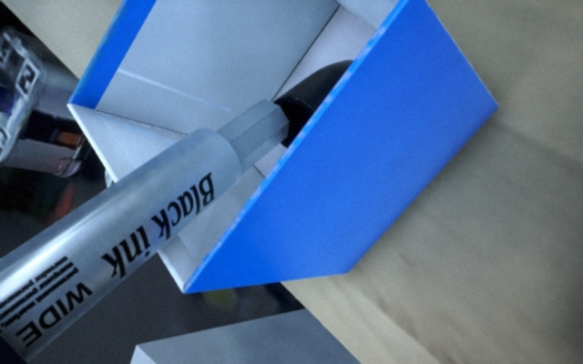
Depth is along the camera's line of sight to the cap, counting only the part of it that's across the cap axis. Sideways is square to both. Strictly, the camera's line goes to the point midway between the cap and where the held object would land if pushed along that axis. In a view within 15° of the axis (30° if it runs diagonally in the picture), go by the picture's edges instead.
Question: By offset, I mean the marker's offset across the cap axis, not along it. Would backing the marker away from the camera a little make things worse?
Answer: Yes
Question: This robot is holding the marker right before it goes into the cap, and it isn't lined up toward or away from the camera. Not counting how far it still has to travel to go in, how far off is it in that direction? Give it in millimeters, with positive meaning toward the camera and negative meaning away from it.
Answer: -4.6 mm
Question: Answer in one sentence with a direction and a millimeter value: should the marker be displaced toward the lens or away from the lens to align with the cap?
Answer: It should be displaced 4.6 mm toward the lens.
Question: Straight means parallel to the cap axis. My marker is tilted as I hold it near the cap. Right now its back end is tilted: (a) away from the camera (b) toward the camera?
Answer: a
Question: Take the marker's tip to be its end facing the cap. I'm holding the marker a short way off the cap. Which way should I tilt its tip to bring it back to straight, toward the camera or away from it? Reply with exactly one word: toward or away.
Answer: away
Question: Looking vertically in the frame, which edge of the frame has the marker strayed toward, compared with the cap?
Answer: The top edge
